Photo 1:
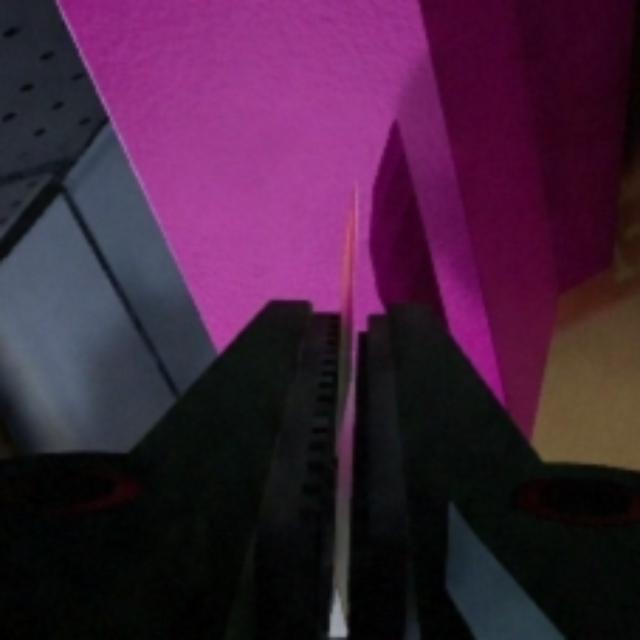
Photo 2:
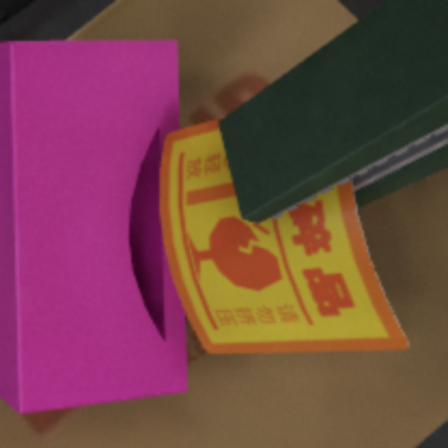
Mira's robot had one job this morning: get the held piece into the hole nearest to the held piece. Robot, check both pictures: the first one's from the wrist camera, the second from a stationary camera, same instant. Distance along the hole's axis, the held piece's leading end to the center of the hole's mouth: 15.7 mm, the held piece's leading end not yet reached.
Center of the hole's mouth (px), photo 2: (145, 235)
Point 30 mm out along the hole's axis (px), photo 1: (359, 446)
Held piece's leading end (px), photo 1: (380, 366)
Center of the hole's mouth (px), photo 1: (408, 291)
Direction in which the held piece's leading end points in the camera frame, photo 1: [-0.01, -0.61, 0.79]
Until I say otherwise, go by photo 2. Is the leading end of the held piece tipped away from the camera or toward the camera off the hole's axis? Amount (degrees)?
Toward, 12°
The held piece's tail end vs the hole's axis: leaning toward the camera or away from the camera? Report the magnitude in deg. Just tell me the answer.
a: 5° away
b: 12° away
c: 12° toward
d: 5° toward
b
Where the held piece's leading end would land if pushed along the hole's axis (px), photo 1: (404, 290)
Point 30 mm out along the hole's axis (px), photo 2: (209, 252)
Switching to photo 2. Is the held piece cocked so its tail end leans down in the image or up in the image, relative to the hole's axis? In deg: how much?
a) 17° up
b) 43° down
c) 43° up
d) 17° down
a
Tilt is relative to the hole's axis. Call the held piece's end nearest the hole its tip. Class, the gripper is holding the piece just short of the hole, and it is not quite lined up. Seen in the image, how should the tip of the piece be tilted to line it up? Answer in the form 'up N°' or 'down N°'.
up 17°
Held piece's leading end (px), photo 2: (175, 242)
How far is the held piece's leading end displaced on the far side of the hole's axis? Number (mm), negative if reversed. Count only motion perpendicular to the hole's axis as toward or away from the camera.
-0.5
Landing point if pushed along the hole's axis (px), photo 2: (143, 234)
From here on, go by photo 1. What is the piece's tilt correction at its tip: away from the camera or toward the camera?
The tip needs 19° toward the camera.
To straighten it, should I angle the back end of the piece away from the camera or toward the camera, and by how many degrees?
Away from the camera, 19 degrees
